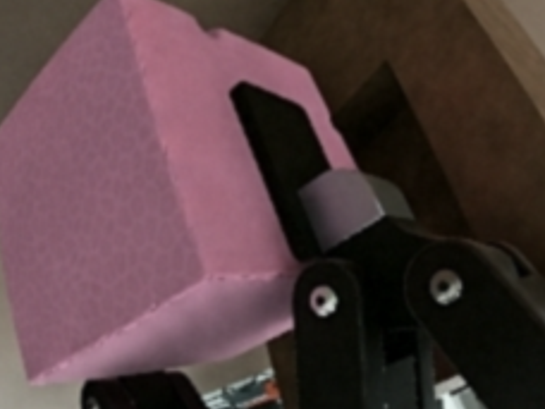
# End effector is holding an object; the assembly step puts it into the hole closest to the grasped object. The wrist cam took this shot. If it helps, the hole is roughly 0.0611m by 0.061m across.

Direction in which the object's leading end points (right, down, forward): [0.58, 0.18, 0.79]
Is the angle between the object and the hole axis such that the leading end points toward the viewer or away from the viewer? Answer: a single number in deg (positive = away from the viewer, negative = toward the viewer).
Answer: 19
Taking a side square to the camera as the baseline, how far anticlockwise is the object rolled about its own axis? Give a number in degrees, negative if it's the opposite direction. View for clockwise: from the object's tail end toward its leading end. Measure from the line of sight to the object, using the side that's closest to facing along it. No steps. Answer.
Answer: 32
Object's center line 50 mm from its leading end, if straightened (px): x=84, y=197
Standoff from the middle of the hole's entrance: 0.0206 m
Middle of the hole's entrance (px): x=355, y=210
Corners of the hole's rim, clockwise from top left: x=387, y=57, x=482, y=254, x=321, y=353, x=272, y=180
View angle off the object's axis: 37°
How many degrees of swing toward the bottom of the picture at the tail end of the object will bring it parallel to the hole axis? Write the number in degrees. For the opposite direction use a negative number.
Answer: -1
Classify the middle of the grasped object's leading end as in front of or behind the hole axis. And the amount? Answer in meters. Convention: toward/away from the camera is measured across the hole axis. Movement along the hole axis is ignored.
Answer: Behind, 0.0118 m
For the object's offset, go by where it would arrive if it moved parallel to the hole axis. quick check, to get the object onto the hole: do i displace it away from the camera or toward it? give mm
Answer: toward the camera, 11.8 mm
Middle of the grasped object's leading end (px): x=268, y=218
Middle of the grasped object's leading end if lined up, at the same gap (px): x=295, y=204
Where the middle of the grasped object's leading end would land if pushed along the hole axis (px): x=326, y=223
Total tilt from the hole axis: 19°
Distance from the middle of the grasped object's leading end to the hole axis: 0.0125 m
